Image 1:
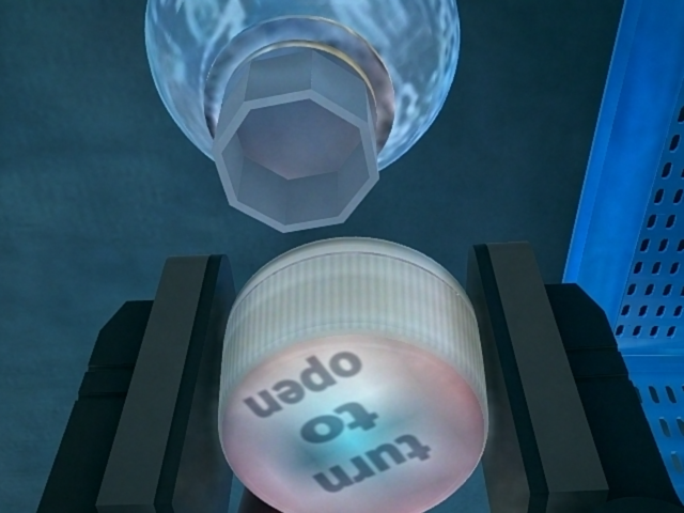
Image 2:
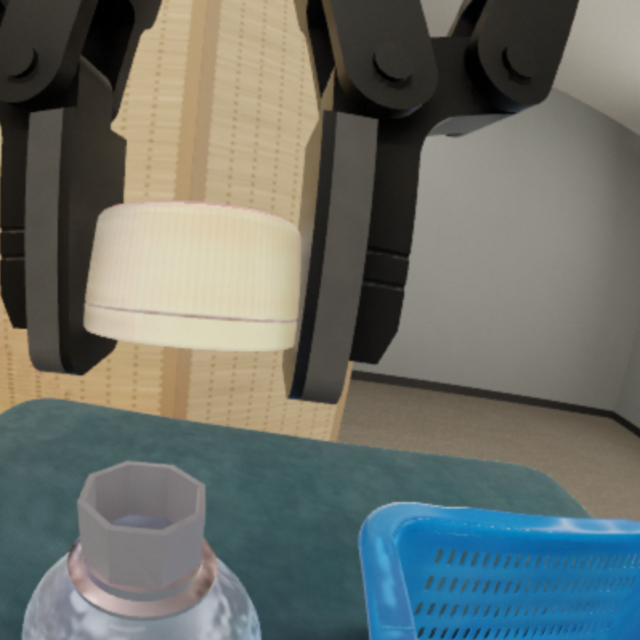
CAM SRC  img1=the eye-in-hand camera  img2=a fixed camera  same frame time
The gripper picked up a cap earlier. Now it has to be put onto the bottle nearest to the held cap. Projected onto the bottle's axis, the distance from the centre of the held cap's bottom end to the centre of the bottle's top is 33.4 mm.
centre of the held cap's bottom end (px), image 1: (352, 343)
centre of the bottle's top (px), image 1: (296, 165)
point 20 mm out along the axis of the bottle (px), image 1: (291, 244)
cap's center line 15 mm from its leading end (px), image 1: (353, 429)
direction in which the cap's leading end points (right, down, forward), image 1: [0.01, -0.53, 0.85]
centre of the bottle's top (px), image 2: (143, 493)
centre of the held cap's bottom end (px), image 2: (190, 332)
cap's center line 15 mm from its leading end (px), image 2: (198, 230)
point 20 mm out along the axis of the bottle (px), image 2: (147, 397)
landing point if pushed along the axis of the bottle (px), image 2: (176, 517)
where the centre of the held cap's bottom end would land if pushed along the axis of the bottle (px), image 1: (347, 193)
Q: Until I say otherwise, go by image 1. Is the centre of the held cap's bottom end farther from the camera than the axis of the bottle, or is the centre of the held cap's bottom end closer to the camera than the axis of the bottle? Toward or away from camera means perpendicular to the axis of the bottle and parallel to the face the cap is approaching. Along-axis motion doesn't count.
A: farther
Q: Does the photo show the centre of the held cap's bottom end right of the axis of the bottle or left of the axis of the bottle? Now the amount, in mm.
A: right, 8 mm
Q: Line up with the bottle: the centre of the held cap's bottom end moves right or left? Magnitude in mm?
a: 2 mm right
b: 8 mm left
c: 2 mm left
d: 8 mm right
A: b
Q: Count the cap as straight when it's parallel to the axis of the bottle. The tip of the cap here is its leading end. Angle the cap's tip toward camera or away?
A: toward
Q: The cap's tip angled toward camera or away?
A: away
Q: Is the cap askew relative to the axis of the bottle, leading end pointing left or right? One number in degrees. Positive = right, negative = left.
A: 1
